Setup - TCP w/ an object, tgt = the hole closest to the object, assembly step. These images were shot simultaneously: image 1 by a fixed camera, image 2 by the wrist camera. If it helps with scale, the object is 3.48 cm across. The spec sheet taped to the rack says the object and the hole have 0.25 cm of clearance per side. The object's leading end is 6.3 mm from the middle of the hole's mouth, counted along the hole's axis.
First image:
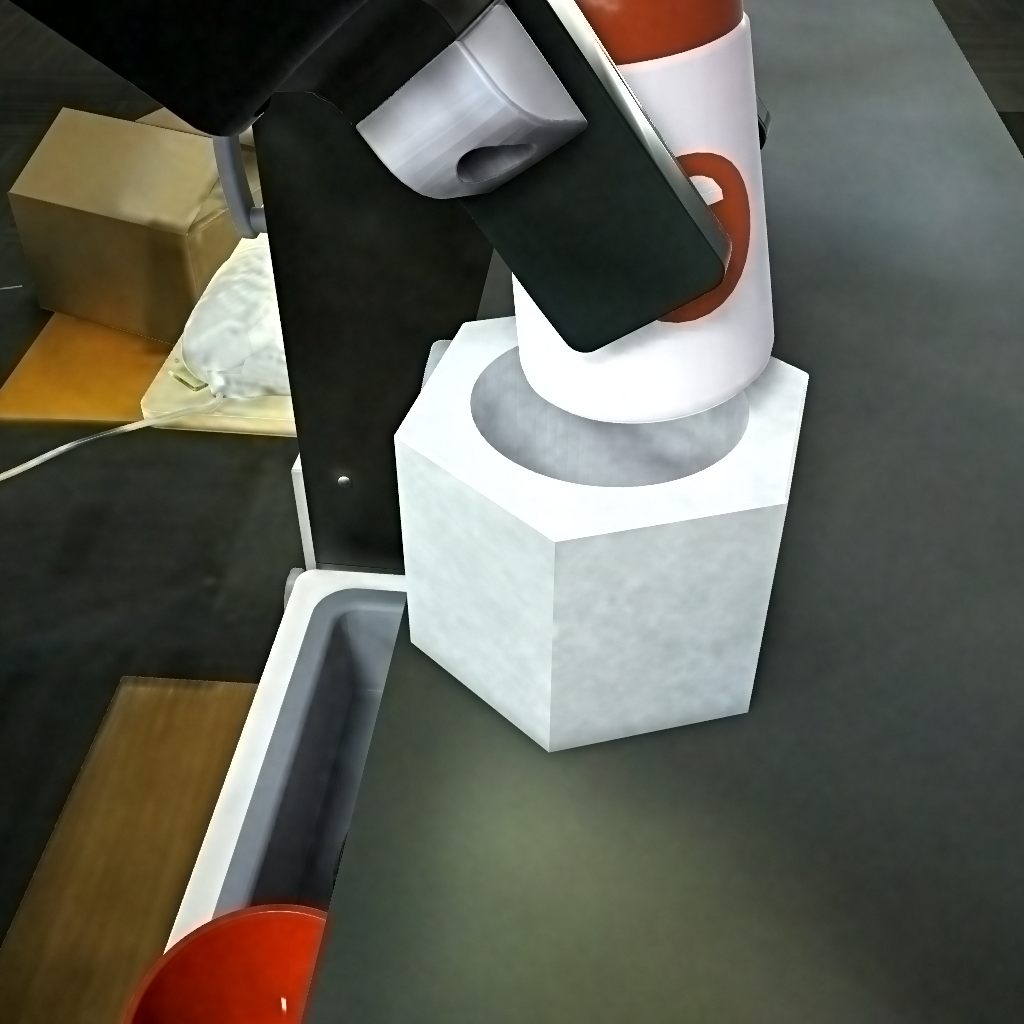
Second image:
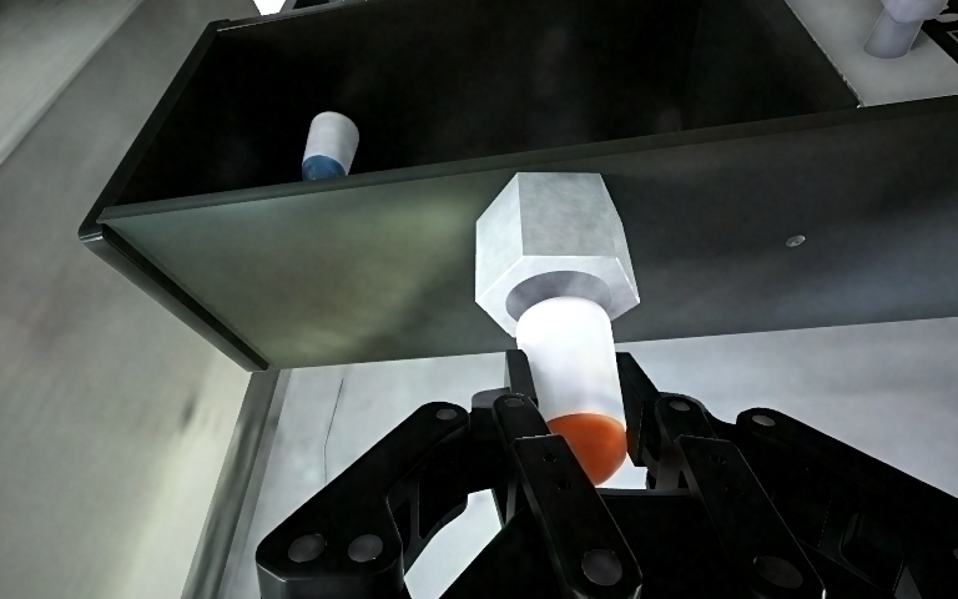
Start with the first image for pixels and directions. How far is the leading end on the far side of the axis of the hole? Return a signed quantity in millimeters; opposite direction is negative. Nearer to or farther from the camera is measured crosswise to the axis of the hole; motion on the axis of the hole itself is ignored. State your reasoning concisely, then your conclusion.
The first image: leading end at (646, 363), hole at (608, 401)
The second image: leading end at (561, 323), hole at (558, 302)
Let g be the gap along the axis, d the offset away from the first image's camera, and s the offset to the right in the first image
s ≈ 4.9 mm
In the first image it looks 5.5 mm out along the axis: 0.83 g + 0.56 d - 0.01 s = 5.5
In the second image it looks 0.5 mm across the axis (right is positive): 1.0 d - 0.04 s = 0.5
Solving: g = 6.2 mm, d = 0.7 mm
Answer: +0.7
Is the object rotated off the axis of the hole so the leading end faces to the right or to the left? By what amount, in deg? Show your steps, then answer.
Leading end at (646, 363)
30 mm back along its center line: (629, 155)
If it were straight, that would be at (663, 156)
The difference has a component of 34.2 px to the left
At about 8.09 px/mm, that's 34.2 / 8.09 = 4.2 mm
Its back end leans asin(4.2 / 30) = 8° that way, so its leading end points to the right
Answer: right, 8°
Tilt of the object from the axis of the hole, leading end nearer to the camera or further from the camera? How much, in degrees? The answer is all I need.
nearer, 1°
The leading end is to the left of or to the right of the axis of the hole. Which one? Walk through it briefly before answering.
Leading end at (646, 363), hole at (608, 401)
Gap along the axis ≈ 6.3 mm
Pushed straight in, it lands at (643, 400)
Its miss has a component of 34.6 px to the right
Scale that way ≈ 7.0 px/mm
Offset = 34.6 / 7.0 = 4.9 mm
Answer: right
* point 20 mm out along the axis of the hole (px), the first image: (616, 275)
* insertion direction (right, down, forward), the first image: [0.00, 0.77, 0.64]
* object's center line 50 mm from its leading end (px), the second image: (580, 449)
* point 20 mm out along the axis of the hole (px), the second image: (563, 349)
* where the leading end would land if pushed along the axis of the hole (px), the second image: (560, 309)
